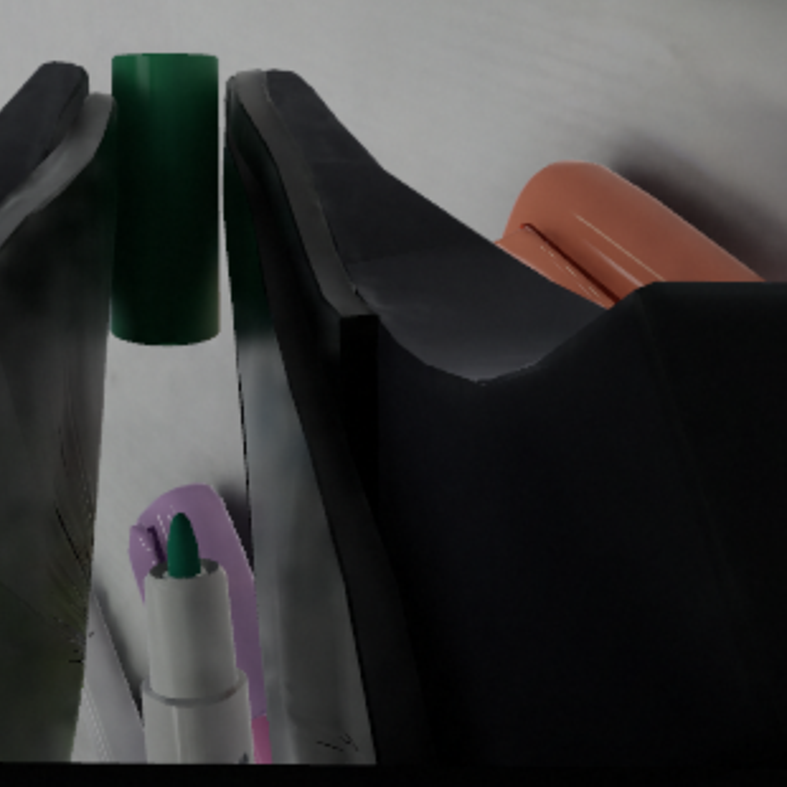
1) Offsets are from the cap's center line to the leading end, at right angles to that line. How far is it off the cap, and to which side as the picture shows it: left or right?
1.6 mm to the right
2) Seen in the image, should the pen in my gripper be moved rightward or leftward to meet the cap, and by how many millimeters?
Leftward, 1.6 mm
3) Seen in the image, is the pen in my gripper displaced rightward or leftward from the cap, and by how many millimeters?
Rightward, 1.6 mm
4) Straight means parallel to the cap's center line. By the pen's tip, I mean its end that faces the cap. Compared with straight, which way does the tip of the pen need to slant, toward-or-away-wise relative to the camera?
Toward the camera
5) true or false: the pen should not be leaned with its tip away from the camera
true
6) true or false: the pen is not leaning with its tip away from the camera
false
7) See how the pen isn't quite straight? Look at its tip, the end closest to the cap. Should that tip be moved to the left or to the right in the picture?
Right
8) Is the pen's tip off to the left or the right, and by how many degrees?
The left, 5°
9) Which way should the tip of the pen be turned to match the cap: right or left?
Right
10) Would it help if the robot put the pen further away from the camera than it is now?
No
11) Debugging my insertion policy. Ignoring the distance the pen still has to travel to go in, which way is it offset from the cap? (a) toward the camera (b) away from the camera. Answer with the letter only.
b
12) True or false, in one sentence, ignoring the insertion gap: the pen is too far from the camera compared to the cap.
True, it is too far from the camera.
